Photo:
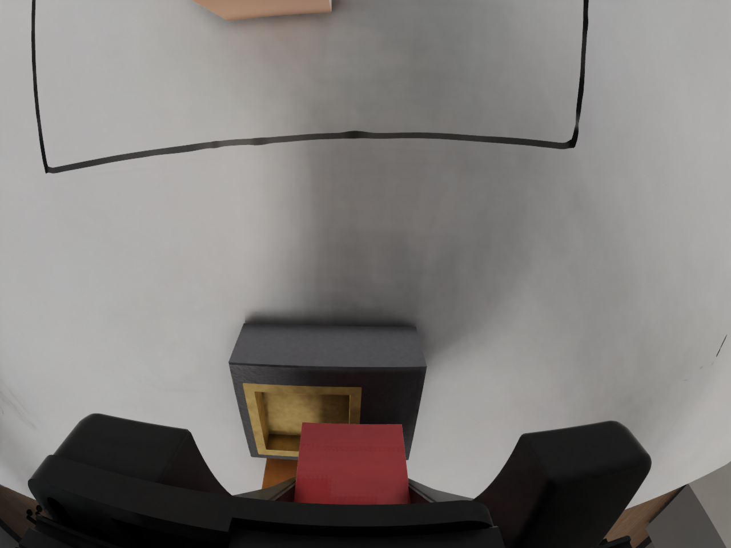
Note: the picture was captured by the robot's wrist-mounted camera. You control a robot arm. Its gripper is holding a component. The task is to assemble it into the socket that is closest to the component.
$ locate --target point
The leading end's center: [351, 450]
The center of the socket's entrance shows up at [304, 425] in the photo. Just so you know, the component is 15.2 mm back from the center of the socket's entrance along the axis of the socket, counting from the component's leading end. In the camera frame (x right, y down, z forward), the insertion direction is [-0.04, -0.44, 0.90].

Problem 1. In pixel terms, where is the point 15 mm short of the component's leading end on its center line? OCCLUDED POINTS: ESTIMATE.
[351, 479]
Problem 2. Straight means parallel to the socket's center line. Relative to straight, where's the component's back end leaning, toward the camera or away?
It's leaning away from the camera.
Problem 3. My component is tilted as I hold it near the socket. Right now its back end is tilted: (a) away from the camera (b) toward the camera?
a
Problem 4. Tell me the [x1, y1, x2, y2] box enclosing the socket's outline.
[254, 391, 350, 452]
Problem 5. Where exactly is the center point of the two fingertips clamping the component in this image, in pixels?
[348, 484]
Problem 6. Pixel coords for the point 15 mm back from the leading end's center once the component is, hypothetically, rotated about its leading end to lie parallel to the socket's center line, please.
[351, 478]
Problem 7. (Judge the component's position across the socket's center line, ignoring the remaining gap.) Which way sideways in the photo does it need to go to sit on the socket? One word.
left
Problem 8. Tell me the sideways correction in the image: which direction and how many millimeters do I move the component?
Left, 21 mm
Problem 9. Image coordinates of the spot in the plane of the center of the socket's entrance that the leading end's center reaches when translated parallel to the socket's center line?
[350, 424]
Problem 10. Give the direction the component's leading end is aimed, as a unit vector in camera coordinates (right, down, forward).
[-0.03, -0.50, 0.86]
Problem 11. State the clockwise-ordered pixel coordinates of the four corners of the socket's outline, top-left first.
[254, 391], [350, 394], [348, 452], [266, 449]
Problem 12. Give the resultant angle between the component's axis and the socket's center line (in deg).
4
